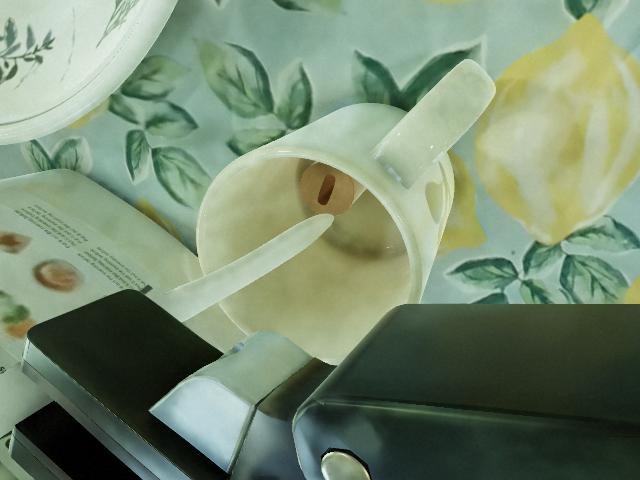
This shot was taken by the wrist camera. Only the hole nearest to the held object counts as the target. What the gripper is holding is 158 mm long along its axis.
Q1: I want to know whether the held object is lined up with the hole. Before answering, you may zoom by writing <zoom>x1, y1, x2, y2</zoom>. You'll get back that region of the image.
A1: <zoom>260, 140, 420, 300</zoom>
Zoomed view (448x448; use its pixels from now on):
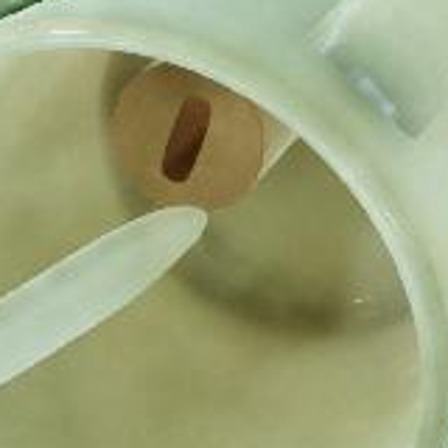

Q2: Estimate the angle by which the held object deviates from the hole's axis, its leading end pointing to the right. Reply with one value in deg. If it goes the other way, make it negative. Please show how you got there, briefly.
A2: Leading end at (201, 220)
50 mm back along its center line: (28, 320)
If it were straight, that would be at (50, 383)
The difference has a component of 22.5 px to the left
At about 8.47 px/mm, that's 22.5 / 8.47 = 2.7 mm
Its tail end leans asin(2.7 / 50) = 3° that way, so its leading end points to the right
=> 3

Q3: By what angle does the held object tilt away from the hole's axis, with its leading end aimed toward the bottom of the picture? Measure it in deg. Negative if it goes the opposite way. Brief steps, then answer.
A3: Leading end at (201, 220)
50 mm back along its center line: (28, 320)
If it were straight, that would be at (50, 383)
The difference has a component of 56.6 px toward the top of the picture
At about 8.15 px/mm, that's 56.6 / 8.15 = 6.9 mm
Its tail end leans asin(6.9 / 50) = 8° that way, so its leading end points toward the bottom of the picture
=> 8

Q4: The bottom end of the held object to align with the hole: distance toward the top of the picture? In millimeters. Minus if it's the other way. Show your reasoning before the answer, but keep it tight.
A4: Leading end at (201, 220), hole at (185, 140)
Gap along the axis ≈ 8.7 mm
Pushed straight in, it lands at (220, 199)
Its miss has a component of 54.3 px toward the bottom of the picture
Scale that way ≈ 6.48 px/mm
Offset = 54.3 / 6.48 = 8.4 mm
=> 8.4

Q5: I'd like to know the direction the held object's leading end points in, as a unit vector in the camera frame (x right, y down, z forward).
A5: [0.39, -0.26, 0.88]

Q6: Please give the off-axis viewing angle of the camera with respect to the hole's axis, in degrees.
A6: 27 deg

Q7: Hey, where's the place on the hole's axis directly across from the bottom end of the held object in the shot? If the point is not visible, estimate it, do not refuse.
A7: (164, 159)
